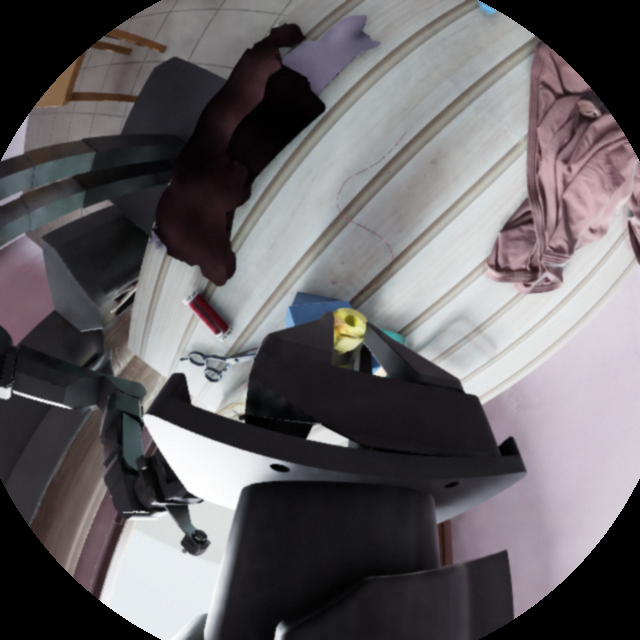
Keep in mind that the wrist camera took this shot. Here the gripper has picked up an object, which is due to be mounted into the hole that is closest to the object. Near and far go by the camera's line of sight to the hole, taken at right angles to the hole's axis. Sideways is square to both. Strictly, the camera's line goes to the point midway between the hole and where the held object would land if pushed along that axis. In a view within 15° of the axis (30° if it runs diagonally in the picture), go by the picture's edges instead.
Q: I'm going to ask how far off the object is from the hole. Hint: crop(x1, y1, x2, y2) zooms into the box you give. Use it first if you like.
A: crop(280, 290, 380, 390)
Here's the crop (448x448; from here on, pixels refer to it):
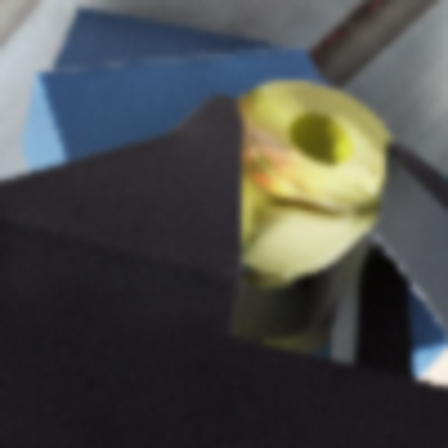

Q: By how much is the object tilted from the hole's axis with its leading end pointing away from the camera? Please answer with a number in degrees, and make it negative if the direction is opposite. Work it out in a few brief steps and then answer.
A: If it were straight, the object would be seen about 38° from end-on
It's seen about 42° from end-on
Its tail end leans 42 - 38 = 4° farther from the camera, so its leading end points closer to the camera
=> -4

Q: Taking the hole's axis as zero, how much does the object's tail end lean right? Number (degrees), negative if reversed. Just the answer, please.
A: +1

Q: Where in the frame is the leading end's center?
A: (258, 248)

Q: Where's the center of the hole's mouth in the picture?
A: (249, 255)

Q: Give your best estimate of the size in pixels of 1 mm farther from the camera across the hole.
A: 5.8

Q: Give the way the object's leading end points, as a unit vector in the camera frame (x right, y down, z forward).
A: [-0.29, 0.66, 0.70]

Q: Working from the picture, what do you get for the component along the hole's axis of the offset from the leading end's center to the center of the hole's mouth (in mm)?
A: 2.7 mm

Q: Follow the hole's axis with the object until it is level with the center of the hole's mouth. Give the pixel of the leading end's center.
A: (252, 259)

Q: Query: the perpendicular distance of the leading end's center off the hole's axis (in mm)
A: 0.7 mm
